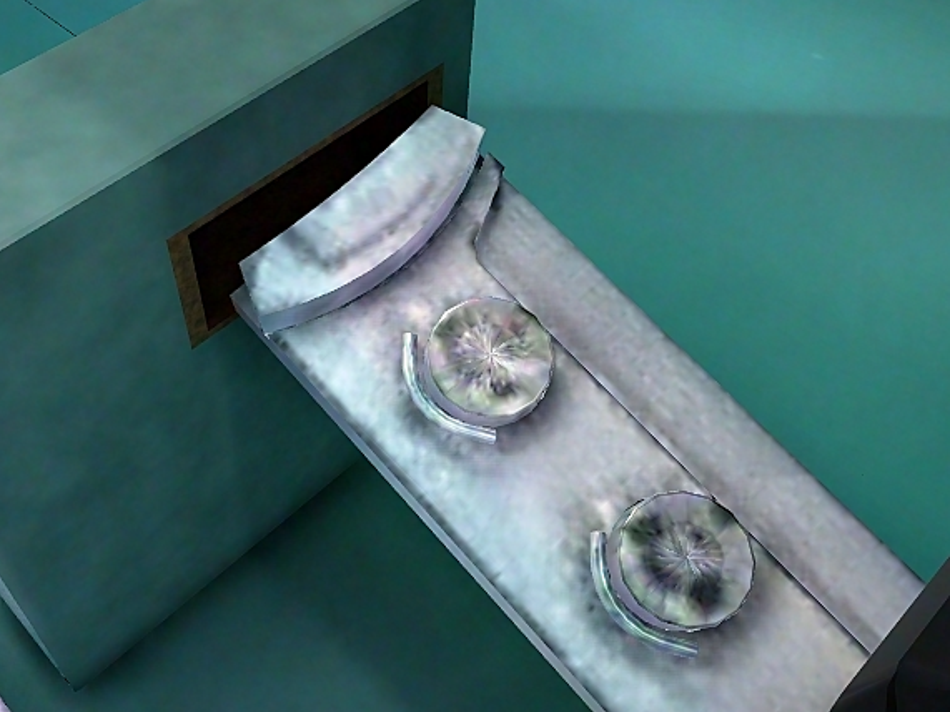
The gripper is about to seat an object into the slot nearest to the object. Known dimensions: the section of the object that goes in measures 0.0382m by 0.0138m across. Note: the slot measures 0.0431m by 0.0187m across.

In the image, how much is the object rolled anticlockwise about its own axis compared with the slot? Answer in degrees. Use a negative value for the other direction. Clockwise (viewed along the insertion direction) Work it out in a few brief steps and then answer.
Across its leading end, its midline runs from (229, 294) to (443, 118)
Matched to the slot, that would run from (227, 278) to (438, 138)
So it's rolled about 15° anticlockwise
So: 15

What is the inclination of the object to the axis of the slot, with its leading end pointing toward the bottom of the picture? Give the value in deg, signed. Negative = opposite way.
-10

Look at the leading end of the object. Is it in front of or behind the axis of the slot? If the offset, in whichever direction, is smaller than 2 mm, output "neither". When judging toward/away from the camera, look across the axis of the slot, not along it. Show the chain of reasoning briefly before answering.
Leading end at (338, 204), slot at (319, 204)
Gap along the axis ≈ 5.0 mm
Pushed straight in, it lands at (313, 187)
Its miss has a component of 14.4 px toward the viewer
Scale that way ≈ 4.12 px/mm
Offset = 14.4 / 4.12 = 3.5 mm
So: in front

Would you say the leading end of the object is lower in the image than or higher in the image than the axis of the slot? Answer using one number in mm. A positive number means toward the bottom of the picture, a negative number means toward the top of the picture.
-1.5

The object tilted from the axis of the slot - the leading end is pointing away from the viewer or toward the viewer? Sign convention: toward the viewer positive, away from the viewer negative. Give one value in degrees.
14

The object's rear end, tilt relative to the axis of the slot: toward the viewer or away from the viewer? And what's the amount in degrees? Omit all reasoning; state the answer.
14° away

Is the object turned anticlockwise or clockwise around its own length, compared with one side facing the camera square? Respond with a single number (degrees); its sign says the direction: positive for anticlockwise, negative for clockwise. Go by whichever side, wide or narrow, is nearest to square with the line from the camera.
-15
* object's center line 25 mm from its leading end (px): (468, 337)
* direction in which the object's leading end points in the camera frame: [-0.65, -0.71, 0.26]
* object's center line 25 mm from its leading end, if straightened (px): (480, 303)
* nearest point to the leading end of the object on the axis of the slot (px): (344, 221)
